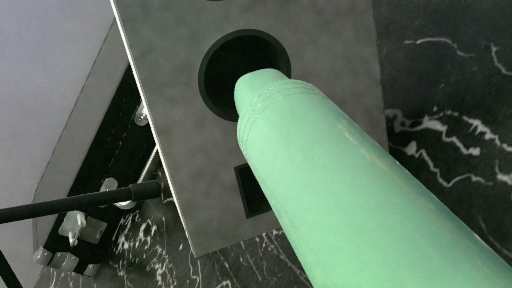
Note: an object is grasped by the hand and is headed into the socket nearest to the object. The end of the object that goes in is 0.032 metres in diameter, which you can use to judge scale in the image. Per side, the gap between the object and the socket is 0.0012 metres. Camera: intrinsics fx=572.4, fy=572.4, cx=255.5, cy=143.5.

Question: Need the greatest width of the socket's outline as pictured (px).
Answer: 85 px

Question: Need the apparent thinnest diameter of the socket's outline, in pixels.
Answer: 78 px

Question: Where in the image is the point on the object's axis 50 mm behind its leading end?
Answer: (299, 144)

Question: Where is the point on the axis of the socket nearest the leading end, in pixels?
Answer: (258, 90)

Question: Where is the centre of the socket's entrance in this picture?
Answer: (245, 77)

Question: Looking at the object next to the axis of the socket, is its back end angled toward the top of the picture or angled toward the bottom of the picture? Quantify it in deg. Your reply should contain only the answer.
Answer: Down, 1 degree

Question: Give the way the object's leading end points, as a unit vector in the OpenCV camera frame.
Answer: [-0.26, -0.42, 0.87]

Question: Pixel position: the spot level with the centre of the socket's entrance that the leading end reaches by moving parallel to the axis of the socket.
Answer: (242, 74)

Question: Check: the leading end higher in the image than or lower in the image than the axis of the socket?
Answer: Higher

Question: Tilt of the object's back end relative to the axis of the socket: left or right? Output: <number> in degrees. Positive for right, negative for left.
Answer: -2

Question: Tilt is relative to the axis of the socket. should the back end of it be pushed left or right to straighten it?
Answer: right

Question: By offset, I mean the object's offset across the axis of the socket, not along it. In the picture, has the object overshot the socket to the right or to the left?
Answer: It has overshot to the left.

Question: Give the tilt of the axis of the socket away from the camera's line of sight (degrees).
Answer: 24 degrees

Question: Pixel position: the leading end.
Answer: (255, 88)

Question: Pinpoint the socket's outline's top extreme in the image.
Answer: (245, 35)

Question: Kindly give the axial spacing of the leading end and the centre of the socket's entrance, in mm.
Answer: 17.6 mm
